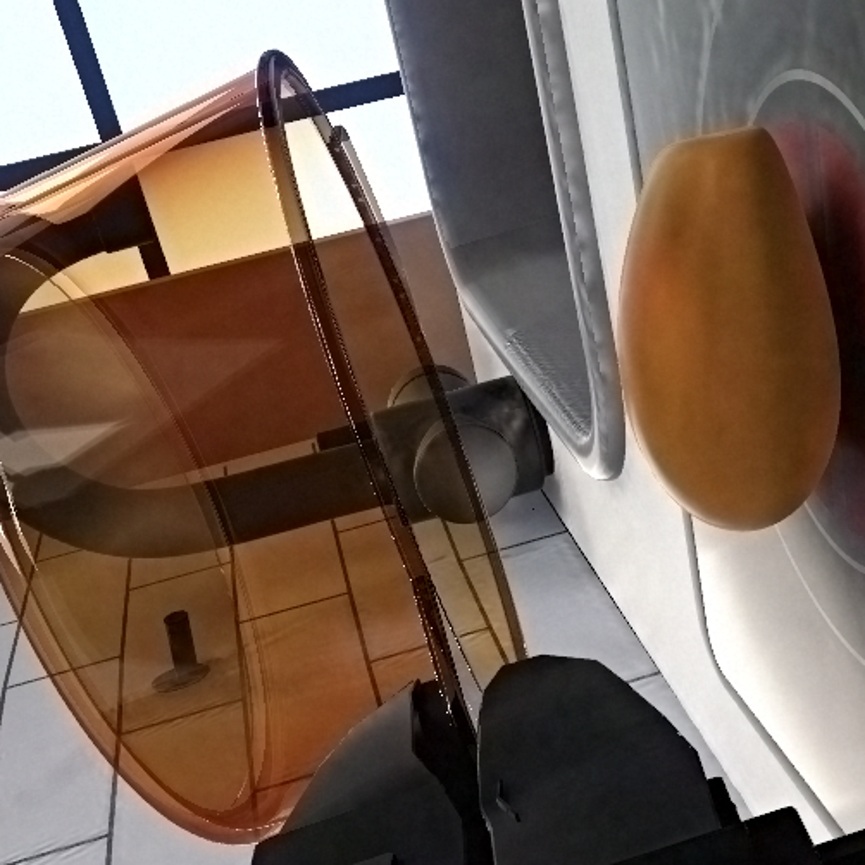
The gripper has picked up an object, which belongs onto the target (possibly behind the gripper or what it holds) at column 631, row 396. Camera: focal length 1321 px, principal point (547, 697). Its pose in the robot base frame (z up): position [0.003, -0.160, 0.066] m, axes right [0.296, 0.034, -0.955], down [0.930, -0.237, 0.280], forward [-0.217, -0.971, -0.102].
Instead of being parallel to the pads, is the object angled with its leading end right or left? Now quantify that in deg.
Right, 90 deg

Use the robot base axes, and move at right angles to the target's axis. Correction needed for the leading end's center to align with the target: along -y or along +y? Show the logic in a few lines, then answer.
Move toward the bottom of the picture ≈ 2.0 mm, along [0.91, -0.42, 0.00]
Move to the far side ≈ 3.3 mm, along [-0.42, -0.91, 0.00]
y: 2.0 × -0.42 + 3.3 × -0.91 = -3.8 mm
Final answer: -y

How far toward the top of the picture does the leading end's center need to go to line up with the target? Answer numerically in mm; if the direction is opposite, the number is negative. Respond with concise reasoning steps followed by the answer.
Leading end at (428, 432), target at (631, 396)
Gap along the axis ≈ 25.0 mm
Pushed straight on, it lands at (632, 377)
Its miss has a component of 17.5 px toward the top of the picture
Scale that way ≈ 8.56 px/mm
Offset = 17.5 / 8.56 = 2.0 mm
Final answer: -2.0

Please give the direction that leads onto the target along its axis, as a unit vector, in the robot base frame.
[0.00, 0.00, -1.00]

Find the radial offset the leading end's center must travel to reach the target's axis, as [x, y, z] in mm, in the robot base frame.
[0.5, -3.9, 0.0]

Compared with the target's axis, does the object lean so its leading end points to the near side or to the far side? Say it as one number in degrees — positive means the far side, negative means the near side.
-10

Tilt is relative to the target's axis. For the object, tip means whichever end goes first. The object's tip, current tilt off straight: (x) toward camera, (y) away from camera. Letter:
x

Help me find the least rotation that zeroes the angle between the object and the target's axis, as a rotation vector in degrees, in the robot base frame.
[-11, 0, 0]

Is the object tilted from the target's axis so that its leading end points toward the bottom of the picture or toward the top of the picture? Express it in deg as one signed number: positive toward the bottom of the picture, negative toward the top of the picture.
-4

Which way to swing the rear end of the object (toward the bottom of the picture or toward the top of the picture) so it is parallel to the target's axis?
Up
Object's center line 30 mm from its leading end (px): (190, 517)
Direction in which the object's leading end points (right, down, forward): [0.94, -0.32, -0.08]
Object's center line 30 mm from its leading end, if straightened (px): (174, 500)
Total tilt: 11 deg
